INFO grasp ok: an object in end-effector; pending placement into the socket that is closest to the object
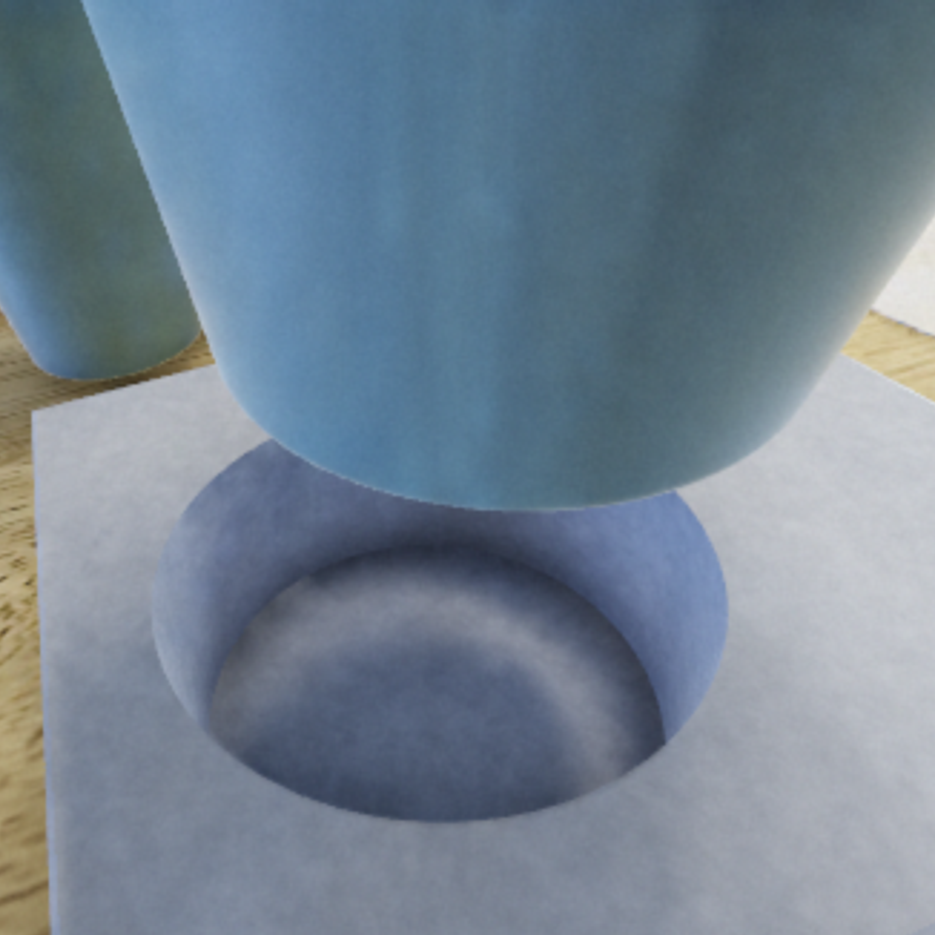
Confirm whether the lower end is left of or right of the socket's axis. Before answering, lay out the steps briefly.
Lower end at (492, 336), socket at (423, 552)
Gap along the axis ≈ 22.4 mm
Pushed straight in, it lands at (482, 508)
Its miss has a component of 58.7 px right
Scale that way ≈ 8.85 px/mm
Offset = 58.7 / 8.85 = 6.6 mm
Answer: Right
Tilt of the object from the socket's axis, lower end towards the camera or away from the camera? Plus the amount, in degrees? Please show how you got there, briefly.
If it were straight, the object would be seen about 61° from end-on
It's seen about 60° from end-on
Its back end leans 61 - 60 = 1° towards the camera, so its lower end points away from the camera
Answer: Away, 1°
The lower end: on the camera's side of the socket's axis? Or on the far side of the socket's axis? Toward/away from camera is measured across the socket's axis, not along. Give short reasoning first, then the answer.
Lower end at (492, 336), socket at (423, 552)
Gap along the axis ≈ 22.4 mm
Pushed straight in, it lands at (482, 508)
Its miss has a component of 44.7 px away from the camera
Scale that way ≈ 6.0 px/mm
Offset = 44.7 / 6.0 = 7.4 mm
Answer: Far side
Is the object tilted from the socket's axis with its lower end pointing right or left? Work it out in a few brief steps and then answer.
Lower end at (492, 336)
20 mm back along its center line: (516, 106)
If it were straight, that would be at (504, 105)
The difference has a component of 11.4 px right
At about 13.24 px/mm, that's 11.4 / 13.24 = 0.9 mm
Its back end leans asin(0.9 / 20) = 3° that way, so its lower end points left
Answer: Left
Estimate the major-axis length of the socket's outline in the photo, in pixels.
576 px
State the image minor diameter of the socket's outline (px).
420 px
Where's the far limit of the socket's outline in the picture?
(432, 399)
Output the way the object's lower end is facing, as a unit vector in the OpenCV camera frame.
[0.07, 0.72, 0.69]
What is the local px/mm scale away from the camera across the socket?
6.4
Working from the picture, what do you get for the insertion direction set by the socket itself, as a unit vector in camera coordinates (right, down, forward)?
[0.10, 0.74, 0.67]
